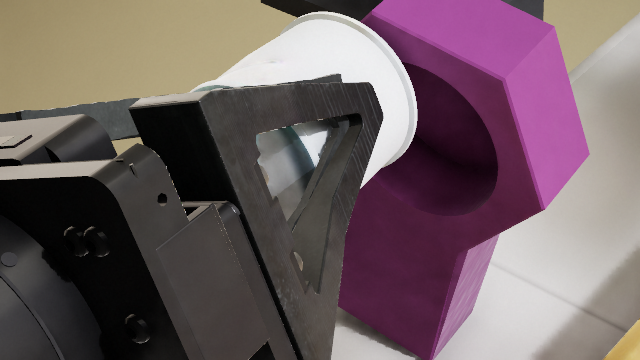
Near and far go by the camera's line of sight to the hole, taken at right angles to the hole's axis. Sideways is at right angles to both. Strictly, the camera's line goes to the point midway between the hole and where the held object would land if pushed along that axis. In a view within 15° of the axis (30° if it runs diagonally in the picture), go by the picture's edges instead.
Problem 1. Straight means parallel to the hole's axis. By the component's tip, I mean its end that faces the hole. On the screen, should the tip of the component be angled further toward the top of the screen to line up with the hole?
Yes
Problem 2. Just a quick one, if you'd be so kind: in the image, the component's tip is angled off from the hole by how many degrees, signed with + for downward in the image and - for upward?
+3°
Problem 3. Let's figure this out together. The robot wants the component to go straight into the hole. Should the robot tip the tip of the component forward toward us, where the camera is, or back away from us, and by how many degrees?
Forward toward us, 6 degrees.
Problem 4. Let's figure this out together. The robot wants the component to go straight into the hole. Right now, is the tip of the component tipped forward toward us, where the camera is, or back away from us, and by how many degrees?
Back away from us, 6 degrees.
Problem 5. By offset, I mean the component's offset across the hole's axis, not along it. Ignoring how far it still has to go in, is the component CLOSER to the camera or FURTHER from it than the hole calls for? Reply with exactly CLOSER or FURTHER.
FURTHER
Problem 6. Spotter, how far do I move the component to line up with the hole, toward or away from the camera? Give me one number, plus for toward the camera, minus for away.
+3.6 mm
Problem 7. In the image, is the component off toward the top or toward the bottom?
Top
